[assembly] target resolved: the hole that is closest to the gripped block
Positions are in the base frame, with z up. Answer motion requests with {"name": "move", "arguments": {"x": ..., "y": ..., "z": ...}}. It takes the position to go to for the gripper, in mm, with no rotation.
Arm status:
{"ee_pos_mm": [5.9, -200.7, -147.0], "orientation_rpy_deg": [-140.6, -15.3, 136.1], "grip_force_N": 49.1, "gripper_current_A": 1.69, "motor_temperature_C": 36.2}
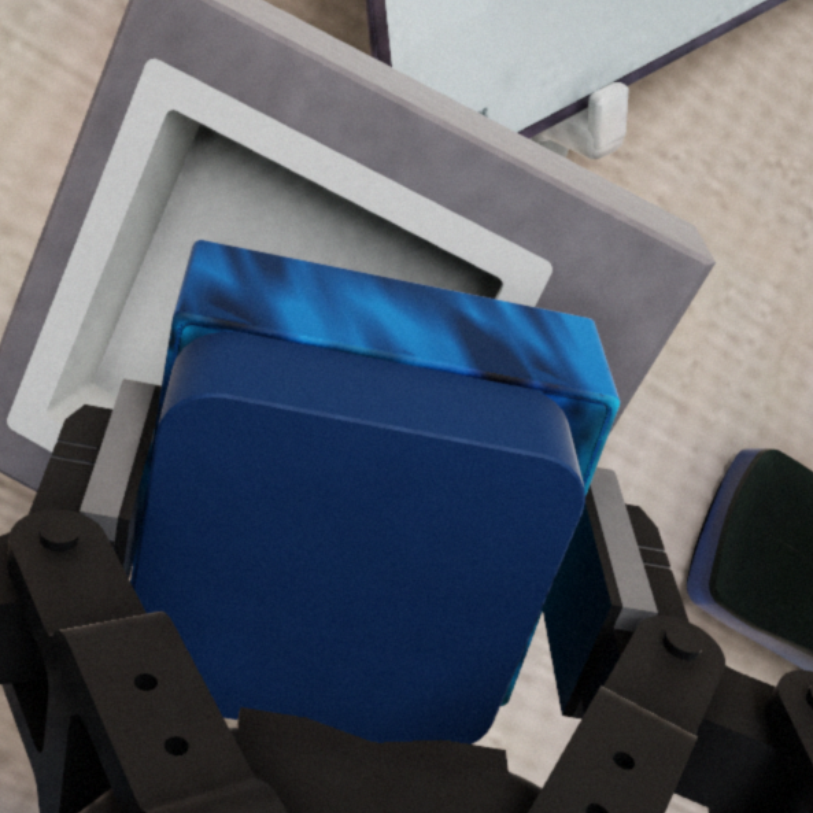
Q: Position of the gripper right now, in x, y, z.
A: [5.9, -200.7, -147.0]
